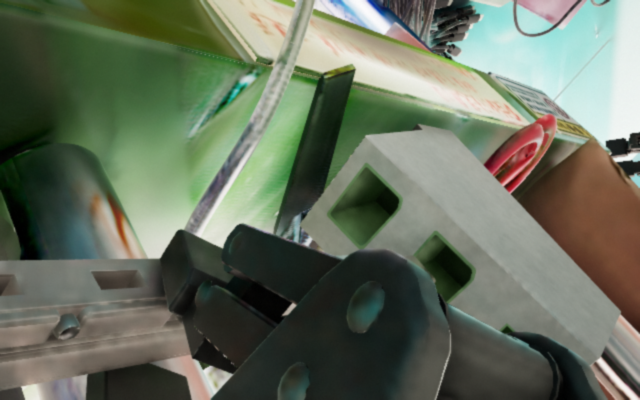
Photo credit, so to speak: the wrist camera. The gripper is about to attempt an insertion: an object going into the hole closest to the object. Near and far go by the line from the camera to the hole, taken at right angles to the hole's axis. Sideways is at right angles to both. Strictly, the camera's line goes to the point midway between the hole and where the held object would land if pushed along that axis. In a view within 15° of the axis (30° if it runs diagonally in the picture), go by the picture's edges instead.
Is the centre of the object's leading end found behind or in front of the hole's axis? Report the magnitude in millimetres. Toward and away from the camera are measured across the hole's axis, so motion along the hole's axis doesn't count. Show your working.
Leading end at [408, 285], hole at [433, 277]
Gap along the axis ≈ 8.6 mm
Pushed straight in, it lands at [418, 279]
Its miss has a component of 13.5 px away from the viewer
Scale that way ≈ 2.64 px/mm
Offset = 13.5 / 2.64 = 5.1 mm
So: behind, 5.1 mm

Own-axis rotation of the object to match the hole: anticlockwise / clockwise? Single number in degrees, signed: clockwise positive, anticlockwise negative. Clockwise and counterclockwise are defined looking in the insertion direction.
1

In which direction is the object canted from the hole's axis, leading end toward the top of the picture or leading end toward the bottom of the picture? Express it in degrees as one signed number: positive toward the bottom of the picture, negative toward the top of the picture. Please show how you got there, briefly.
Leading end at [408, 285]
50 mm back along its center line: [324, 294]
If it were straight, that would be at [331, 331]
The difference has a component of 34.9 px toward the top of the picture
At about 3.82 px/mm, that's 34.9 / 3.82 = 9.1 mm
Its rear end leans asin(9.1 / 50) = 10° that way, so its leading end points toward the bottom of the picture
So: 10

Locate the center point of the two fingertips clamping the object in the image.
[174, 319]

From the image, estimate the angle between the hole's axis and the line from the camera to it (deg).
26°

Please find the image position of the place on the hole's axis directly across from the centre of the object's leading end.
[423, 283]
